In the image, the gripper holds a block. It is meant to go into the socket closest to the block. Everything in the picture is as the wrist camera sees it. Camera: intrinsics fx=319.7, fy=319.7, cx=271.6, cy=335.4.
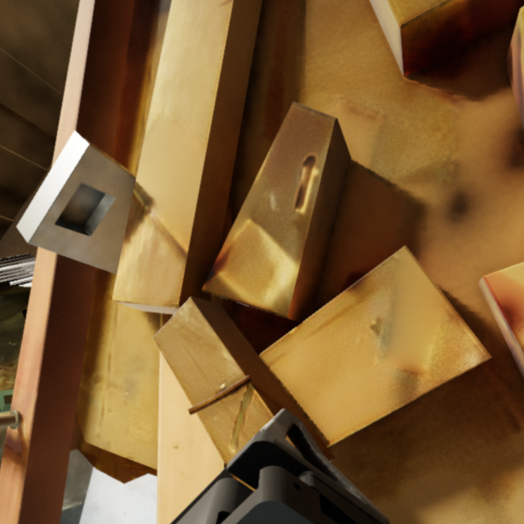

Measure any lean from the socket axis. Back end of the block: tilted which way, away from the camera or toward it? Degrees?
Toward the camera, 2°
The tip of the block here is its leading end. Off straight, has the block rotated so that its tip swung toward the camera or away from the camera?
Away from the camera
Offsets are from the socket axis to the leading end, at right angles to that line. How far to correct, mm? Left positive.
2 mm
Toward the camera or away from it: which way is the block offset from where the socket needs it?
Away
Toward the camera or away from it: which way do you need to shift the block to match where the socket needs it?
Toward
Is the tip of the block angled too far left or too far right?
Too far right
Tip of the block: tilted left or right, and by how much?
Right by 8°
